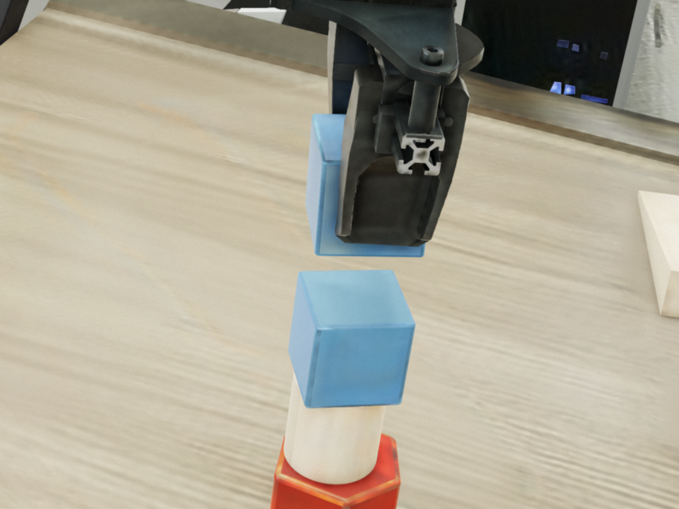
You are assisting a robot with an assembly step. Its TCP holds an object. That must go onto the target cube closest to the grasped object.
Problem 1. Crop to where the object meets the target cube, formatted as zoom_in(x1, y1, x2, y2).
zoom_in(200, 110, 460, 370)
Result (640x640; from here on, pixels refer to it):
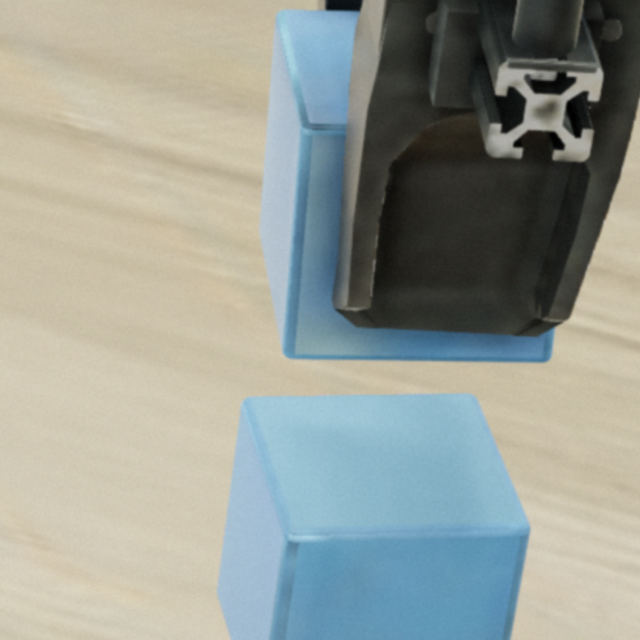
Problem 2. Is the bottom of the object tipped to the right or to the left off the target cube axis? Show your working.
Bottom at (401,297)
10 mm back along its center line: (409,219)
If it were straight, that would be at (413,222)
The difference has a component of 4.3 px to the left
At about 8.96 px/mm, that's 4.3 / 8.96 = 0.5 mm
Its top leans asin(0.5 / 10) = 3° that way, so its bottom points to the right
Answer: Right
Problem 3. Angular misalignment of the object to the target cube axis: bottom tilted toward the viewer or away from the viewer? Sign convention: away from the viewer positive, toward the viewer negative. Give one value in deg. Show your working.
If it were straight, the object would be seen about 58° from end-on
It's seen about 61° from end-on
Its top leans 61 - 58 = 3° away from the viewer, so its bottom points toward the viewer
Answer: -3
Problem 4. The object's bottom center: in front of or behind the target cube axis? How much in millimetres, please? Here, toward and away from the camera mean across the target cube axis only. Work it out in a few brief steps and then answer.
Bottom at (401,297), target cube at (384,459)
Gap along the axis ≈ 24.8 mm
Pushed straight on, it lands at (374,476)
Its miss has a component of 18.4 px toward the viewer
Scale that way ≈ 4.84 px/mm
Offset = 18.4 / 4.84 = 3.8 mm
Answer: 3.8 mm in front
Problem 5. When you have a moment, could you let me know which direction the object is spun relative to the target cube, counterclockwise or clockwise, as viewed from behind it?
Clockwise
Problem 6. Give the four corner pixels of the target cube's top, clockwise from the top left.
(238,392), (477,388), (536,528), (286,535)
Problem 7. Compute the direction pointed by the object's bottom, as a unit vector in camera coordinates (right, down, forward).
[-0.08, 0.86, 0.50]
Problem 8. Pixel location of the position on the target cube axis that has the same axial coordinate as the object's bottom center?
(412,280)
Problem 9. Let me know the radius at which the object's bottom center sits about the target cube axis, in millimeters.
3.9
